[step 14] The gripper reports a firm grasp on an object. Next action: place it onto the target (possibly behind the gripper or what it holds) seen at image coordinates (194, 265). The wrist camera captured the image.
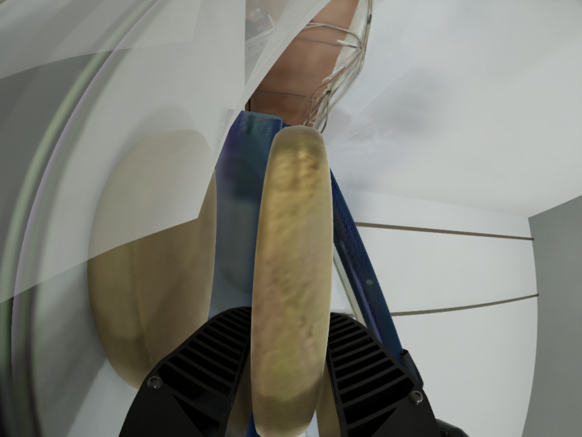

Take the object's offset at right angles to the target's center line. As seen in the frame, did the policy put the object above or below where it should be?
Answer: Below
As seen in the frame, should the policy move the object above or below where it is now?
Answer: Above
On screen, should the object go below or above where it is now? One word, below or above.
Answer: above
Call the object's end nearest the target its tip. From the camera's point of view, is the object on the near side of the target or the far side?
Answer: The near side.
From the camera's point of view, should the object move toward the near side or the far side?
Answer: Toward the far side.
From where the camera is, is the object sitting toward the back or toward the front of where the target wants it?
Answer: front
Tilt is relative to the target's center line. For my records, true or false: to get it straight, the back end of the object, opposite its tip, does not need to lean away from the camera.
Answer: False
